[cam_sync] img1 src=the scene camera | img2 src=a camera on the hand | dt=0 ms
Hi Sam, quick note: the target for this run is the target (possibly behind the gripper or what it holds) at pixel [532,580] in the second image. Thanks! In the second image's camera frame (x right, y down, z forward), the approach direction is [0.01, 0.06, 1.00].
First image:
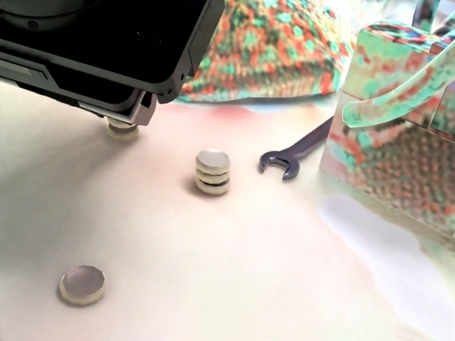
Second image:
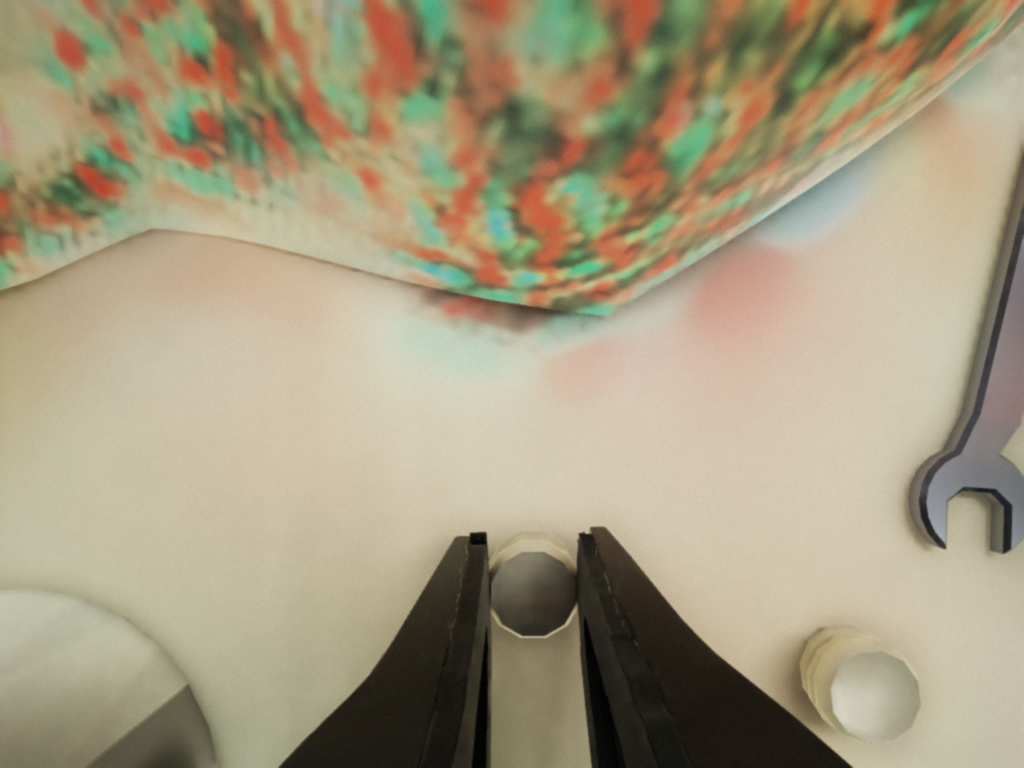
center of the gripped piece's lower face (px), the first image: (123, 119)
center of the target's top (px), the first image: (123, 125)
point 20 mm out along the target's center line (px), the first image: (124, 90)
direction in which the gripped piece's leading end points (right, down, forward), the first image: [-0.12, 0.77, 0.63]
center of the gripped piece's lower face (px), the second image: (532, 584)
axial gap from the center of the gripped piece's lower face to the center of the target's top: 3.3 mm
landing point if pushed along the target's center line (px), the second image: (532, 579)
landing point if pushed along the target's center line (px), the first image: (123, 125)
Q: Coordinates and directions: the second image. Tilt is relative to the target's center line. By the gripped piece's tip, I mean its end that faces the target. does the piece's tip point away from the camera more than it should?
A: no
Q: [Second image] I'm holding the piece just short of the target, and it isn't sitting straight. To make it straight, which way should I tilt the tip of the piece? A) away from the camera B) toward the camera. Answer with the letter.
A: A
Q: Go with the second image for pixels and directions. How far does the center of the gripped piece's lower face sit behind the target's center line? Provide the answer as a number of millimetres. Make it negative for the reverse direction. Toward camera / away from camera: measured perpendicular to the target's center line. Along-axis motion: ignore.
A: -0.2
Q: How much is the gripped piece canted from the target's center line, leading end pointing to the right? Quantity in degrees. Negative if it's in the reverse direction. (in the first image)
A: +2
